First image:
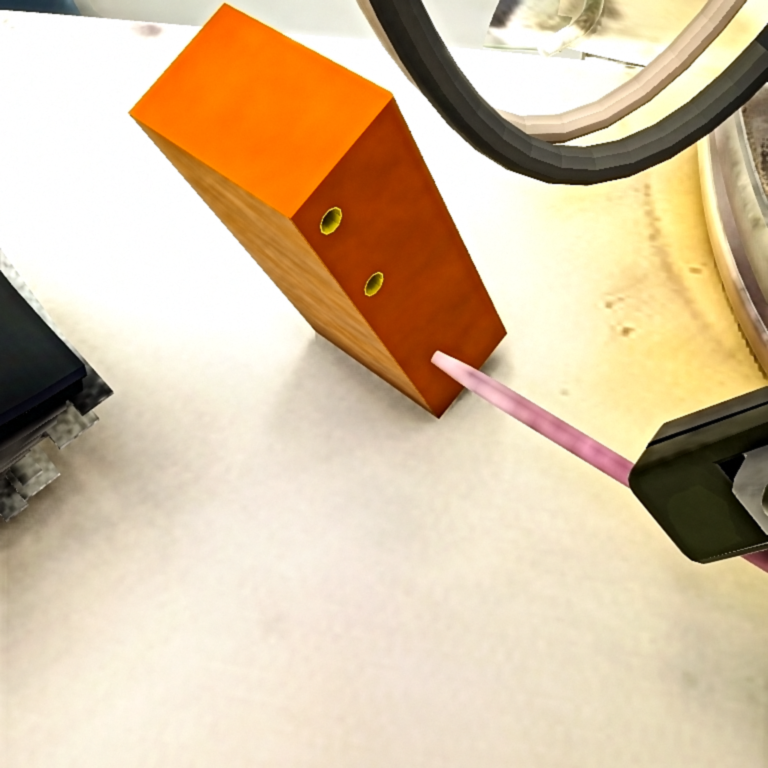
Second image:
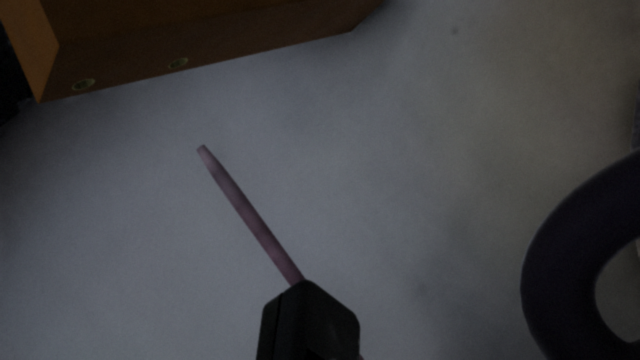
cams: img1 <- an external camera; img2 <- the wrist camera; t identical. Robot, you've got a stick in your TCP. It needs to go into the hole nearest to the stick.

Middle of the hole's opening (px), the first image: (374, 284)
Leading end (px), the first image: (434, 356)
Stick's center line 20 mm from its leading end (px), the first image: (522, 409)
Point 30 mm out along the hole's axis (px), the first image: (486, 358)
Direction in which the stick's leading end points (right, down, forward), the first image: [-0.81, -0.51, 0.29]
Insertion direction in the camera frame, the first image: [-0.72, -0.51, 0.46]
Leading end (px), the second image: (200, 147)
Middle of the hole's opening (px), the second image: (178, 63)
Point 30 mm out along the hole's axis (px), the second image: (225, 166)
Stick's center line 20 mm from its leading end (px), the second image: (244, 208)
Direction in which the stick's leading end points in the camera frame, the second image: [-0.59, -0.81, 0.04]
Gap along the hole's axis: 21.9 mm
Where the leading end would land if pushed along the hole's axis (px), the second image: (166, 73)
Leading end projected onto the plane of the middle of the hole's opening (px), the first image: (354, 301)
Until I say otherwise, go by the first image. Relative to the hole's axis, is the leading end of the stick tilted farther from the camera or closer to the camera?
Closer
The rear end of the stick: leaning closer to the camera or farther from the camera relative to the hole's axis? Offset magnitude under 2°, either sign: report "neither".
Farther
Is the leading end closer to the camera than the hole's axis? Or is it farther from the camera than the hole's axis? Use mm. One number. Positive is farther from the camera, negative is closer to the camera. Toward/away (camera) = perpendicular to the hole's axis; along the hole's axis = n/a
-2.5
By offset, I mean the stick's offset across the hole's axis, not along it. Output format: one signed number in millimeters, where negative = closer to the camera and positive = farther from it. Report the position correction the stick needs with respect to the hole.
2.5
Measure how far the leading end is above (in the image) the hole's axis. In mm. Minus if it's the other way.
-5.2
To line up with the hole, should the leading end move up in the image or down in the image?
Up
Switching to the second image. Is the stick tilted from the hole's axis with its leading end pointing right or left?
Left
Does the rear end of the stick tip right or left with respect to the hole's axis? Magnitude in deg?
11° right
